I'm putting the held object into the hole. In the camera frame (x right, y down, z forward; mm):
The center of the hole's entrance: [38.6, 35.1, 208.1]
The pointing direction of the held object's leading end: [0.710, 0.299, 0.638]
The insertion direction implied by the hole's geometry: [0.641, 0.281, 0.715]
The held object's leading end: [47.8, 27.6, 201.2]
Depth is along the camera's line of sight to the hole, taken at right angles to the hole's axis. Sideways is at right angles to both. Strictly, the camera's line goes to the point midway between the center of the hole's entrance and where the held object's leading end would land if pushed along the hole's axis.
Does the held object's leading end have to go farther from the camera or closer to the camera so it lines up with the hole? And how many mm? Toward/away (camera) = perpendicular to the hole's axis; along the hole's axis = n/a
Farther, 9.8 mm
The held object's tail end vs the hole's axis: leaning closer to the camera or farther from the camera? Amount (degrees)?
Farther, 6°
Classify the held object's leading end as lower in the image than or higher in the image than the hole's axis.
Higher
